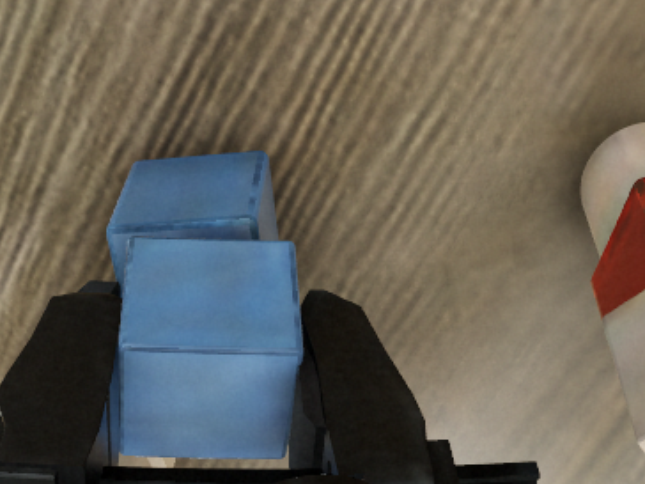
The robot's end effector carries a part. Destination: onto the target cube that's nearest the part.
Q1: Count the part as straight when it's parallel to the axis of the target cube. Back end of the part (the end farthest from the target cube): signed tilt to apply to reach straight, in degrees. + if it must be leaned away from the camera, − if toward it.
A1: -10°
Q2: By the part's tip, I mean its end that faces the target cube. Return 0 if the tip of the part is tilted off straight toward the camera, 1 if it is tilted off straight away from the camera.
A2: 0
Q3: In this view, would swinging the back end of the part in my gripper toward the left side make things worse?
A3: No
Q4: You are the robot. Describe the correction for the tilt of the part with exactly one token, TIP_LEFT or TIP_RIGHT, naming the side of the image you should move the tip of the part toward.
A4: TIP_RIGHT
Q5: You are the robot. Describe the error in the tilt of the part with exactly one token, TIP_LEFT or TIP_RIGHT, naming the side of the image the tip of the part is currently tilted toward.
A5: TIP_LEFT
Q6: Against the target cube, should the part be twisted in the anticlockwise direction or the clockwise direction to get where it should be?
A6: anticlockwise
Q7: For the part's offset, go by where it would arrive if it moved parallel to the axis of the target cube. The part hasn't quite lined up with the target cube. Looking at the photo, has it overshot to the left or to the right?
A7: It has overshot to the right.
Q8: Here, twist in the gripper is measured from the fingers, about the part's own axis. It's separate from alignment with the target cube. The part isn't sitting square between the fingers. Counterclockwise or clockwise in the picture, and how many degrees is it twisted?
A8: Clockwise, 2°
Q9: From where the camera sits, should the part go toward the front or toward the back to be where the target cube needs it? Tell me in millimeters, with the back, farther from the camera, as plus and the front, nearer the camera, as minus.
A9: +4.9 mm
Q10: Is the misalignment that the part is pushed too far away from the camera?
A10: No
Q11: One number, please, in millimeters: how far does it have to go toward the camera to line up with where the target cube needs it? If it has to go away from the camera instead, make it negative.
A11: -4.9 mm
